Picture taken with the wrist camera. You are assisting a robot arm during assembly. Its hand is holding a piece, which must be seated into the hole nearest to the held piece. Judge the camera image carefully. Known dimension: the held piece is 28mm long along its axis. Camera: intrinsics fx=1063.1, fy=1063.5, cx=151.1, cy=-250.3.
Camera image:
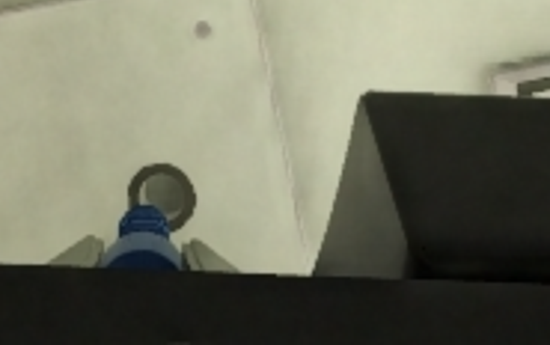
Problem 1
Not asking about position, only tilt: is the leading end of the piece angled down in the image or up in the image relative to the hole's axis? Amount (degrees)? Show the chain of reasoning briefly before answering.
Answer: Leading end at (143, 230)
10 mm back along its center line: (142, 252)
If it were straight, that would be at (136, 243)
The difference has a component of 8.5 px down in the image
At about 7.03 px/mm, that's 8.5 / 7.03 = 1.2 mm
Its tail end leans asin(1.2 / 10) = 7° that way, so its leading end points up in the image
So: Up, 7°

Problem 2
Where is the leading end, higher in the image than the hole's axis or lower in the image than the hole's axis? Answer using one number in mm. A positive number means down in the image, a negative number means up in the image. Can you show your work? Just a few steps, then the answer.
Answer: Leading end at (143, 230), hole at (161, 198)
Gap along the axis ≈ 29.0 mm
Pushed straight in, it lands at (161, 197)
Its miss has a component of 0.4 px up in the image
Scale that way ≈ 5.65 px/mm
Offset = 0.4 / 5.65 = 0.1 mm
So: -0.1

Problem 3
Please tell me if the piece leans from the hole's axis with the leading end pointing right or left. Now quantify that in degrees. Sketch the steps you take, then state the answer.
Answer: Leading end at (143, 230)
10 mm back along its center line: (142, 252)
If it were straight, that would be at (136, 243)
The difference has a component of 6.8 px right
At about 6.46 px/mm, that's 6.8 / 6.46 = 1.1 mm
Its tail end leans asin(1.1 / 10) = 6° that way, so its leading end points left
So: Left, 6°
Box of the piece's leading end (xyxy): [118, 203, 169, 256]
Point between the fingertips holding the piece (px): (137, 264)
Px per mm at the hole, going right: 5.3
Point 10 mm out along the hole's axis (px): (155, 208)
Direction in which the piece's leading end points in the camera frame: [0.00, 0.11, 0.99]
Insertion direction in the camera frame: [0.11, 0.23, 0.97]
